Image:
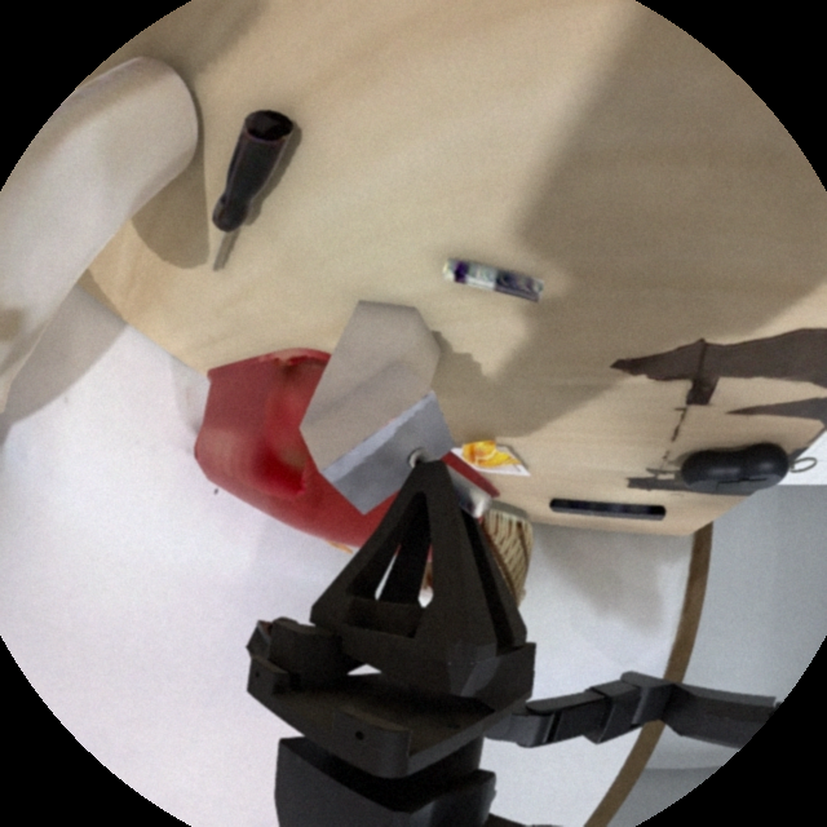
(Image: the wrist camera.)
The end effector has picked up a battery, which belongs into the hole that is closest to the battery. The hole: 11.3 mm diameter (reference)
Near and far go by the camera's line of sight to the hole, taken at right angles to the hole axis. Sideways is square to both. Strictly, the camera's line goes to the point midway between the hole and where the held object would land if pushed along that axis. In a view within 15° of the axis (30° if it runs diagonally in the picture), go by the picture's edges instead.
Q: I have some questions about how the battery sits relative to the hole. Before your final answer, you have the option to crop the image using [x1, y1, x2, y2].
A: [380, 420, 510, 550]
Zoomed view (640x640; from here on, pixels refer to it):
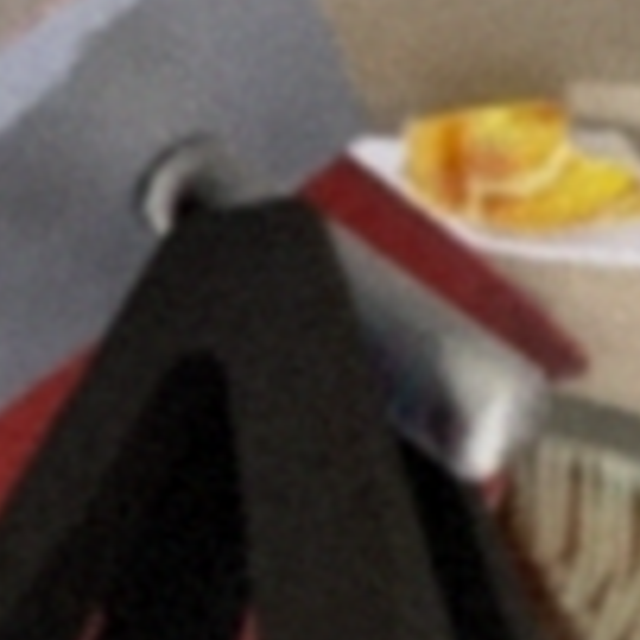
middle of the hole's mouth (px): [183, 184]
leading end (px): [185, 182]
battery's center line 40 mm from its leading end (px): [471, 401]
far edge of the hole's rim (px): [207, 211]
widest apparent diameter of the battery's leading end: 109 px
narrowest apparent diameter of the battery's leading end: 75 px
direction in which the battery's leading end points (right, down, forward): [-0.55, -0.34, 0.76]
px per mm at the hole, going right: 10.5

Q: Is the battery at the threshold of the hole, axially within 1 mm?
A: yes
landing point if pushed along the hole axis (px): [183, 180]
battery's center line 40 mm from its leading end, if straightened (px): [442, 469]

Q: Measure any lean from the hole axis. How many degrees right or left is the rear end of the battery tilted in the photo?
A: 7.6° right.

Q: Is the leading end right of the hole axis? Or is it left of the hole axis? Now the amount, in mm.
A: right, 0.2 mm

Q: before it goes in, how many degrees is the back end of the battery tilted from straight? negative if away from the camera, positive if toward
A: +6.6°

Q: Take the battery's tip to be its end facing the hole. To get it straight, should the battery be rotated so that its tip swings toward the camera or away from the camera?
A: Toward the camera
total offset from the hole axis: 0.5 mm
